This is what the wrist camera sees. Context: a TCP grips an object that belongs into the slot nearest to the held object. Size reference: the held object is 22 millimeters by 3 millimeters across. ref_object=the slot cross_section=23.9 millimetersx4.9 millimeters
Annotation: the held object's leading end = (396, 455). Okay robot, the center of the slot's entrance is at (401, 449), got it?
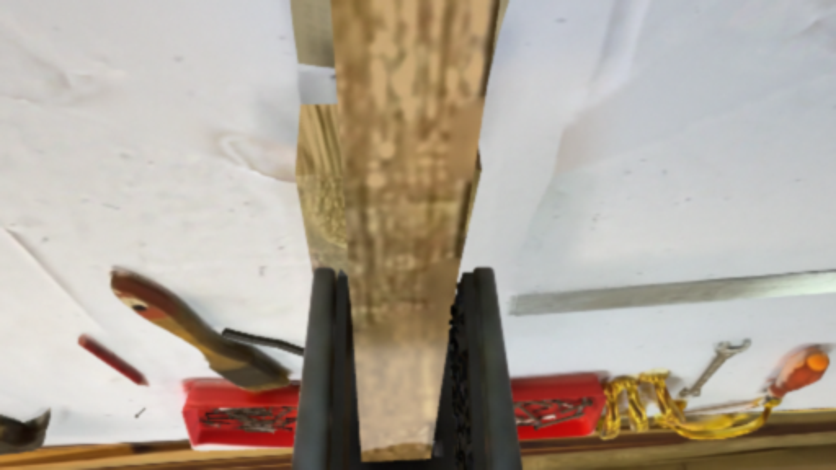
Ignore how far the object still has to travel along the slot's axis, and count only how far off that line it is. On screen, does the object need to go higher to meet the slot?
Yes
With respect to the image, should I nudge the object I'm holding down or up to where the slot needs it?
up
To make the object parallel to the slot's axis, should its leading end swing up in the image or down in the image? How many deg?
Up, 7°
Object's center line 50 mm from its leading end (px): (399, 383)
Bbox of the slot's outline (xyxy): [364, 440, 438, 458]
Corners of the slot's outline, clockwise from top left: (364, 443), (437, 440), (438, 455), (364, 458)
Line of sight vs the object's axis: 21°
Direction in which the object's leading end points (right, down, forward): [-0.04, 0.64, 0.76]
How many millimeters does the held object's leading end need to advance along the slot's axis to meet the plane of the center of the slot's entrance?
Can't tell exactly from nearly end-on: about 0 to 11 mm. A look from the side would settle it.
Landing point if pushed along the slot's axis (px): (395, 457)
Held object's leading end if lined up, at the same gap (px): (401, 447)
